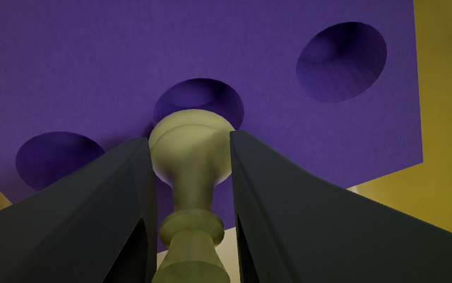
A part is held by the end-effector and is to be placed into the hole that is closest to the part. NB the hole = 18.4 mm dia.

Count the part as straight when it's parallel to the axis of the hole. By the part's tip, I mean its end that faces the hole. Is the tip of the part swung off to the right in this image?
Yes.

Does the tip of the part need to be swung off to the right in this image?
No.

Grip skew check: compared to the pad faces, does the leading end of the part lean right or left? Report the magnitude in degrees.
0°

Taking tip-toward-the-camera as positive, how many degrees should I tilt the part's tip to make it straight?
2 degrees

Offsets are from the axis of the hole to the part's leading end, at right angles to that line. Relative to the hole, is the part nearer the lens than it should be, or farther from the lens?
Farther

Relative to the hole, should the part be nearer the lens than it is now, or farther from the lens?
Nearer

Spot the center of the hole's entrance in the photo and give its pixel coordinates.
(199, 116)

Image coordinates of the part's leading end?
(194, 143)

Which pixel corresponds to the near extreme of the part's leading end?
(187, 107)

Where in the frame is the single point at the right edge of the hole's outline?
(244, 108)

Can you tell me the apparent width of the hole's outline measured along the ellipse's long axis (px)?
92 px

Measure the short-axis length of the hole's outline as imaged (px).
72 px

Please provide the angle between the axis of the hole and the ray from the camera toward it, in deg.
38°

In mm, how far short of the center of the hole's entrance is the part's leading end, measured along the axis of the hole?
5.9 mm

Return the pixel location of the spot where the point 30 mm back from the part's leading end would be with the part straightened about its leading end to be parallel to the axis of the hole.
(217, 274)

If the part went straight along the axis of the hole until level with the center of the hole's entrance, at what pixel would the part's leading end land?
(190, 124)
